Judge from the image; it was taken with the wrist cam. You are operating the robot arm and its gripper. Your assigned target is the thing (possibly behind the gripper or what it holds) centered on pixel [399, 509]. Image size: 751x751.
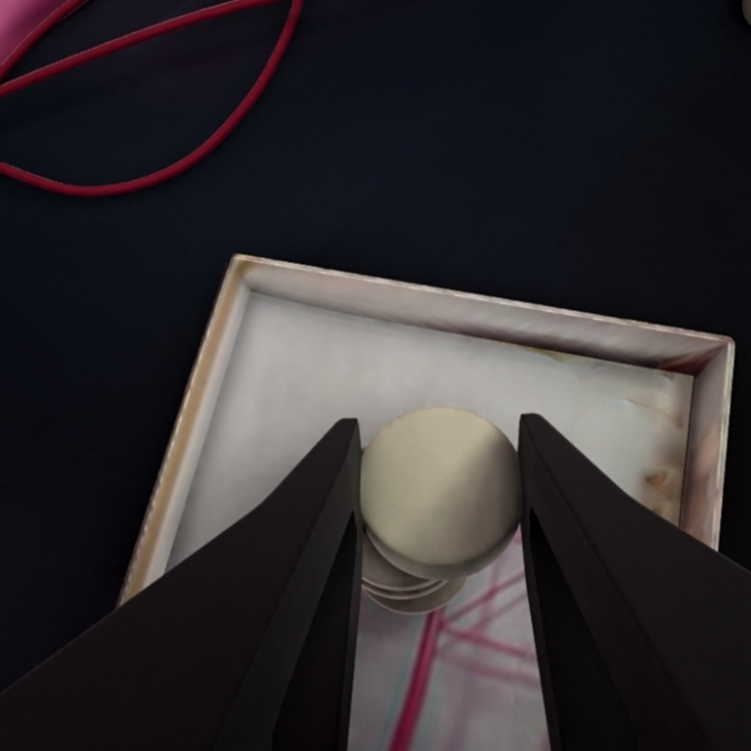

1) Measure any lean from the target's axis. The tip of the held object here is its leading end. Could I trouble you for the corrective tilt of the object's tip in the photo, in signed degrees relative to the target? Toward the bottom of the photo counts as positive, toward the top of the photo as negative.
-9.6°
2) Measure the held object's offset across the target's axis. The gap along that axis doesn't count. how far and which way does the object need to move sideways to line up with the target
7.2 mm left
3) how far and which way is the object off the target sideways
7.2 mm right
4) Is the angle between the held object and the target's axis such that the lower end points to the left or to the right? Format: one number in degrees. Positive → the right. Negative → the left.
-0.1
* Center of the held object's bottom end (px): (440, 502)
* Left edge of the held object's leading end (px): (361, 503)
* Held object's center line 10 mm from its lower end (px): (439, 480)
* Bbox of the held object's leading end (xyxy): [362, 430, 520, 582]
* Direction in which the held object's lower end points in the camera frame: [0.08, 0.48, 0.87]
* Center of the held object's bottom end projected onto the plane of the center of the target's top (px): (440, 508)
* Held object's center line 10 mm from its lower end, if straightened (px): (440, 491)
